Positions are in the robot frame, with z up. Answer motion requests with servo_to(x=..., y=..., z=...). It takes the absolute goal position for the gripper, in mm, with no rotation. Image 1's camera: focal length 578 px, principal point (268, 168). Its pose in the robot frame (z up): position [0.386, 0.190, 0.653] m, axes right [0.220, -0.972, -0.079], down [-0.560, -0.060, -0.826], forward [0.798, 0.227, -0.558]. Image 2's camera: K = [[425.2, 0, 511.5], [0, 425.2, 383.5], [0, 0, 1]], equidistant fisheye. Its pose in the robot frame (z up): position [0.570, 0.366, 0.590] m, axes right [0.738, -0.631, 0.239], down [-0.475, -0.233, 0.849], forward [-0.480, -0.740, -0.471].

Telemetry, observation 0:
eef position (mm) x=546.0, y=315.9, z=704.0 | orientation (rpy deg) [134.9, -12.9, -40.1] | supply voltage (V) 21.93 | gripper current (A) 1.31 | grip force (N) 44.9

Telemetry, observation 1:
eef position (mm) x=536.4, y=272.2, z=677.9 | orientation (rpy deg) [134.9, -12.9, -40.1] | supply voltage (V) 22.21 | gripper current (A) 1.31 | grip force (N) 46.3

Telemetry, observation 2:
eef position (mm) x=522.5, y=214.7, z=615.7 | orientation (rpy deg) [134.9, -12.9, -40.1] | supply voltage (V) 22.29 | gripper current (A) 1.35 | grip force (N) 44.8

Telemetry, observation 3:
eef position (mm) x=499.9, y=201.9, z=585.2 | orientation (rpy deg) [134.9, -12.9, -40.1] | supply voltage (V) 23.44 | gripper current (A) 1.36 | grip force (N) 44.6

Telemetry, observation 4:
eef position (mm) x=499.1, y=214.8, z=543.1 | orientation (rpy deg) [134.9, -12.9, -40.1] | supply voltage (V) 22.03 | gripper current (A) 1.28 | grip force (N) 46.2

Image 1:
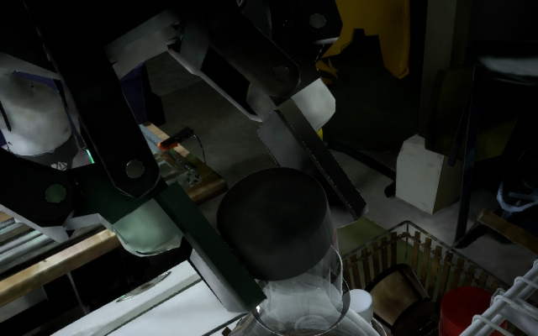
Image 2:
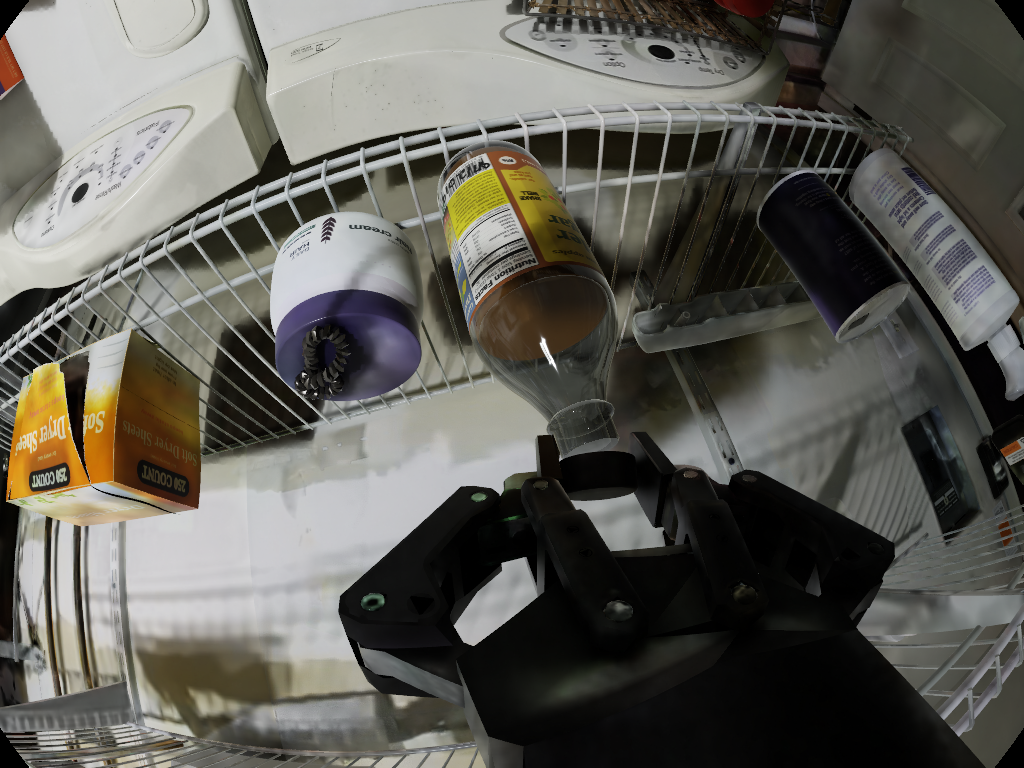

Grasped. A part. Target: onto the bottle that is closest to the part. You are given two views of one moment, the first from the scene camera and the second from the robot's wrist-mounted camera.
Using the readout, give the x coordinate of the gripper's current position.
499.1 mm
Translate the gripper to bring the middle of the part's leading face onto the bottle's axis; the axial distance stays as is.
servo_to(x=496.2, y=209.7, z=543.1)
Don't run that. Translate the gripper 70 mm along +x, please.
servo_to(x=569.1, y=214.8, z=543.1)
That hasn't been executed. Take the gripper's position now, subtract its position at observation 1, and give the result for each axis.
x=-37.3, y=-57.4, z=-134.8
